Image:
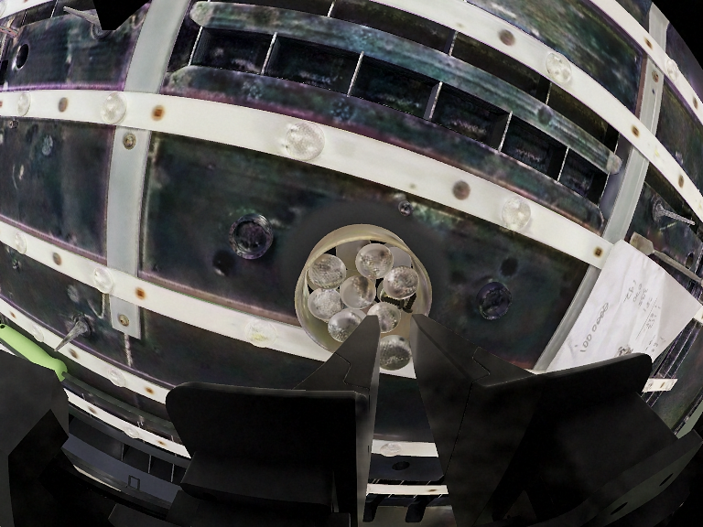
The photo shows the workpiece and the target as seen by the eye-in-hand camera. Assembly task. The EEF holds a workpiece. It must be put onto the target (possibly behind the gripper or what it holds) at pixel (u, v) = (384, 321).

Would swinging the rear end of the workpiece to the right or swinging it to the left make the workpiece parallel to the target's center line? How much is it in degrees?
3 deg right
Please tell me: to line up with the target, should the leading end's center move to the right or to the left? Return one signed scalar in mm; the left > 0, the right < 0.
+0.4
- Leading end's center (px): [392, 351]
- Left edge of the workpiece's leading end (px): [372, 355]
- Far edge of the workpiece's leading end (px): [396, 367]
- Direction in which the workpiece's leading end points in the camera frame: [0.03, -0.30, 0.95]
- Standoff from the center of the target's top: 21.8 mm
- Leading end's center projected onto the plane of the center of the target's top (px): [385, 321]
